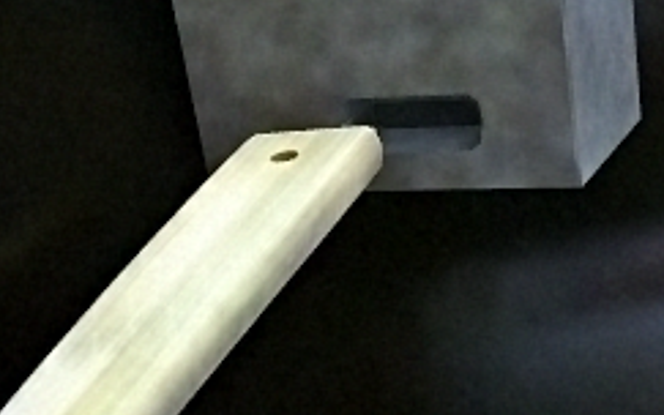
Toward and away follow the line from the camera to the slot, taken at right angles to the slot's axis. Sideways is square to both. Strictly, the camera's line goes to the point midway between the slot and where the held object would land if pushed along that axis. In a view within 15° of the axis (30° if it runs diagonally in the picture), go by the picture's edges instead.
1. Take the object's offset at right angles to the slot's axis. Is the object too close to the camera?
No.
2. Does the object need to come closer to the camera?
Yes.
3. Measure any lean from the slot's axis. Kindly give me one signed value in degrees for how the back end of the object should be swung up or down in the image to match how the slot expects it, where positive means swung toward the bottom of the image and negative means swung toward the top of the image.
-7°
